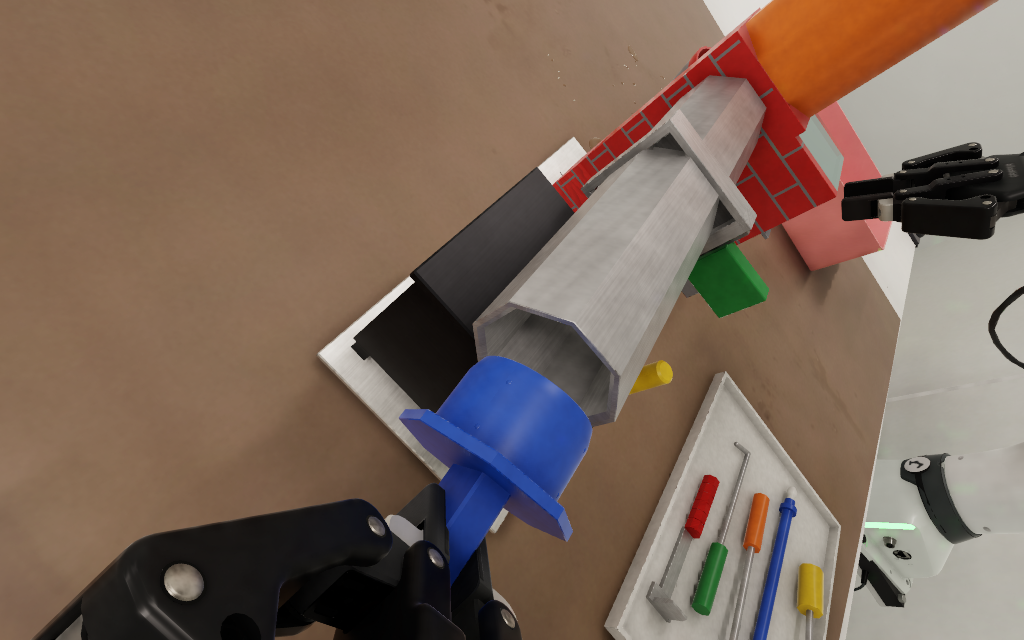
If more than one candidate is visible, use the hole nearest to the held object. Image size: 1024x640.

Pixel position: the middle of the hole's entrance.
(541, 372)

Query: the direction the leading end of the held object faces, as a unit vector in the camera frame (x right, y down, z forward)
[0.56, -0.73, 0.40]

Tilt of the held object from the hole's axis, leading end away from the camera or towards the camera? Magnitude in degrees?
Towards, 16°

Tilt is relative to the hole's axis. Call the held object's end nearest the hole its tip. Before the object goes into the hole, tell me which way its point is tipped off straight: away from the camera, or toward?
Toward

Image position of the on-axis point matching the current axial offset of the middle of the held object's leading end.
(527, 392)

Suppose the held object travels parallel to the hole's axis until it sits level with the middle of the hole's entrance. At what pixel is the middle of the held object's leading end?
(549, 376)

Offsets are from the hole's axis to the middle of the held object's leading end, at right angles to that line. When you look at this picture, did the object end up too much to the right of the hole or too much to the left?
right

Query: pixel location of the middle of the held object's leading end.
(535, 397)

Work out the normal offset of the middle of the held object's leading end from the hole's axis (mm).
3.3 mm
